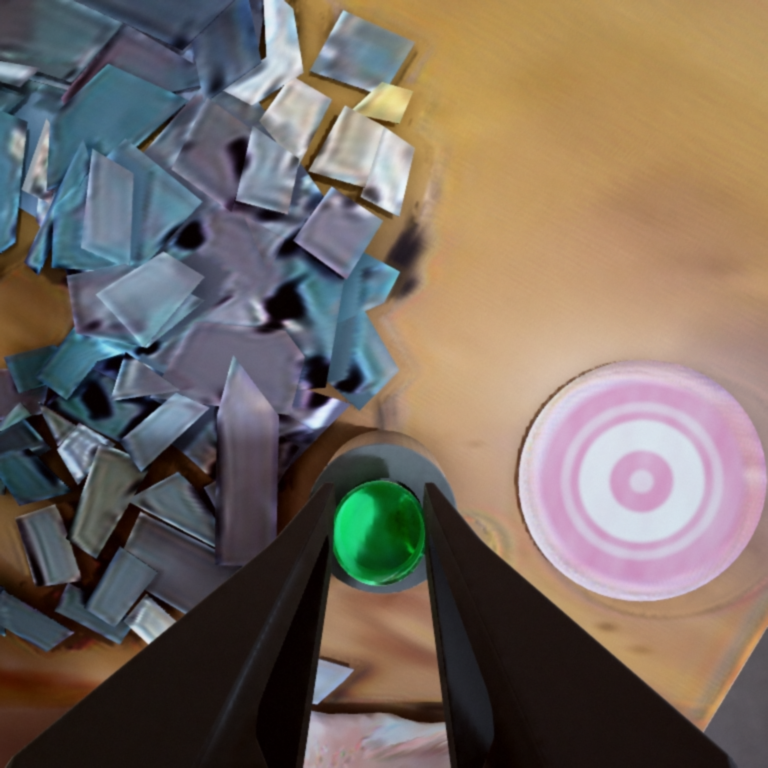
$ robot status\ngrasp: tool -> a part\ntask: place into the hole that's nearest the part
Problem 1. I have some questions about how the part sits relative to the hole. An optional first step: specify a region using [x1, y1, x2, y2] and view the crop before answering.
[310, 420, 510, 620]
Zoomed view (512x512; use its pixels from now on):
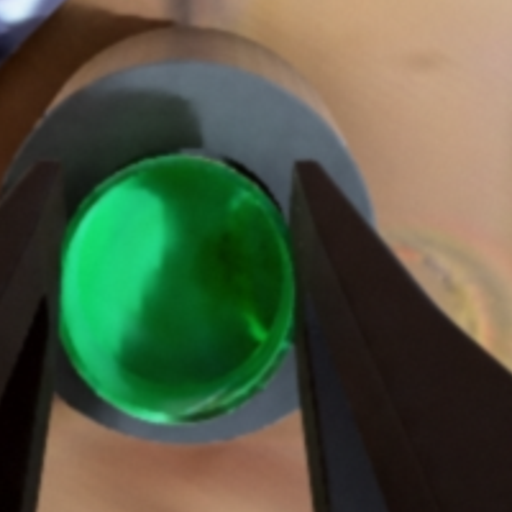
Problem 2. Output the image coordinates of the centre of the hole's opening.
[183, 254]
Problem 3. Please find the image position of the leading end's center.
[180, 270]
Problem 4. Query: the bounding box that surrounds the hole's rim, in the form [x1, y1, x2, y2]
[75, 147, 291, 361]
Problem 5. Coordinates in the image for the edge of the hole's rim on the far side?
[174, 361]
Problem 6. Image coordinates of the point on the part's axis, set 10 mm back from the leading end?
[177, 285]
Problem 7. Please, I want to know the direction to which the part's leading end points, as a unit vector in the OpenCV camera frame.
[0.02, 0.23, 0.97]
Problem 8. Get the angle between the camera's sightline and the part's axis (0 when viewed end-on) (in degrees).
9
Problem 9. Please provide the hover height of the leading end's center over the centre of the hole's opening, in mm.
10.7
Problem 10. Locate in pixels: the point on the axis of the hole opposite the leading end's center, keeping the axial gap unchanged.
[180, 289]
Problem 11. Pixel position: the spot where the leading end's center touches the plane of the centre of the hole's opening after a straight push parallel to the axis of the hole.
[182, 238]
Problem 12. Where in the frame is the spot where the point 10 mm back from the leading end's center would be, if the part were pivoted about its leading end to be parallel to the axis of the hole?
[177, 307]
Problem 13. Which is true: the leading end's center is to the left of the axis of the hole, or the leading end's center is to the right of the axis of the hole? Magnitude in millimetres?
0.2 mm left
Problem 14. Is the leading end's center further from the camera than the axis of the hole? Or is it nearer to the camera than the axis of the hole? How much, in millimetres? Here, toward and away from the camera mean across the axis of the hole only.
2.5 mm nearer
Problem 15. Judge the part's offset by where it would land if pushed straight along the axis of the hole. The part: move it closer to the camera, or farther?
Farther
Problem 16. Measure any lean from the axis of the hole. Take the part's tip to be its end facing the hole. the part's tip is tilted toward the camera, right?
no
